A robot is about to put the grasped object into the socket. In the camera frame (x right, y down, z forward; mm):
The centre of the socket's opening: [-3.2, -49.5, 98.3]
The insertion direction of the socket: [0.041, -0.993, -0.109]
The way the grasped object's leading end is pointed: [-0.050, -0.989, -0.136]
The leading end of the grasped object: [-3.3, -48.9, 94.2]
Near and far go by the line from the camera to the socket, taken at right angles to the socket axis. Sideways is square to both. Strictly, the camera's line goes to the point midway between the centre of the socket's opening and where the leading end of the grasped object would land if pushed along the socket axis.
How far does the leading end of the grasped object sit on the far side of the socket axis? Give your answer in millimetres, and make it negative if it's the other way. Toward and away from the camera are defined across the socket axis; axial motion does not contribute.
-4
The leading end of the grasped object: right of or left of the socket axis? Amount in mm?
0 mm
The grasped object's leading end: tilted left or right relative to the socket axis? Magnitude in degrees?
left, 5 degrees
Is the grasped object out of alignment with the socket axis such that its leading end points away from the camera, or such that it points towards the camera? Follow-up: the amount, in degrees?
towards, 1 degree
